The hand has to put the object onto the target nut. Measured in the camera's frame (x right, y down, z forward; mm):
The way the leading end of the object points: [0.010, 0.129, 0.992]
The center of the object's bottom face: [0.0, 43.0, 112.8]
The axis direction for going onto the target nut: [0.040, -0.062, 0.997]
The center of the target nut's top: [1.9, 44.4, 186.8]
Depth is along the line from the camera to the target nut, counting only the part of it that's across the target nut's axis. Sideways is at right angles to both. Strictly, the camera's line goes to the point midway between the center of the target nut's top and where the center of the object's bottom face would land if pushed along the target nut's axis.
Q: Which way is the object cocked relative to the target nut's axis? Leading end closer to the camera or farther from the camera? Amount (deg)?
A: 11° farther

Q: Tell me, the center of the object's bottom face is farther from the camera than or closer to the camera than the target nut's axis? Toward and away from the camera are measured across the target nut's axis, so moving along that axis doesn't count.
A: closer

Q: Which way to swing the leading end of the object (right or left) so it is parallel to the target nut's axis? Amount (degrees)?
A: 1° right
